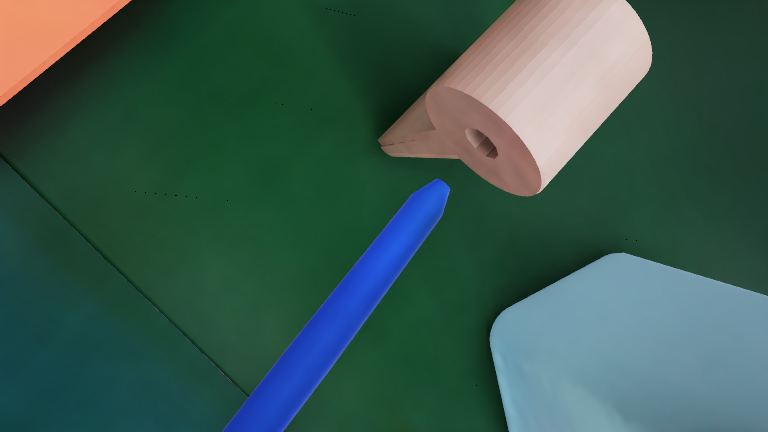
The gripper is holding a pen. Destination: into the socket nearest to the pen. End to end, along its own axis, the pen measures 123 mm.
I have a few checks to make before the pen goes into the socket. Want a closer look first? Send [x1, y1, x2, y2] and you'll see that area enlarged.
[280, 80, 520, 320]
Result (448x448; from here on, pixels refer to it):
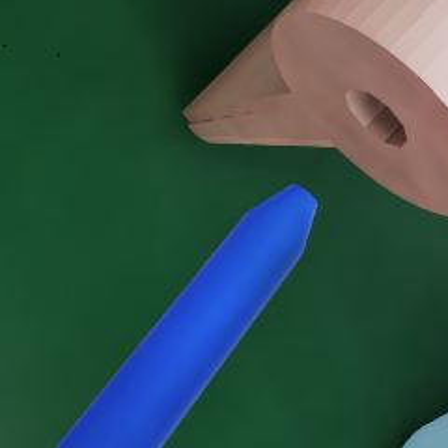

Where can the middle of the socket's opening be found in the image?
(376, 117)

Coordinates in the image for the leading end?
(303, 195)

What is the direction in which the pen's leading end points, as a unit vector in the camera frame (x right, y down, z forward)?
[0.60, -0.76, 0.26]

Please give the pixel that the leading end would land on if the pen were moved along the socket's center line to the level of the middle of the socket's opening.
(371, 123)

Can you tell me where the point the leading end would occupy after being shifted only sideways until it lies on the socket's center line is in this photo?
(307, 190)

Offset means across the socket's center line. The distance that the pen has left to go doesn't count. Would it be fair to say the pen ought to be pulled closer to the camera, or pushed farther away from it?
pulled

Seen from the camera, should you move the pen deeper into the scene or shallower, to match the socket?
Shallower

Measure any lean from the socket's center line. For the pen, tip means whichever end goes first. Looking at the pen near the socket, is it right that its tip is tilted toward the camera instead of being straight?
No

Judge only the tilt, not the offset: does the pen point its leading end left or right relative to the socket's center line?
left

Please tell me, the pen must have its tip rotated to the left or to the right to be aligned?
To the right.
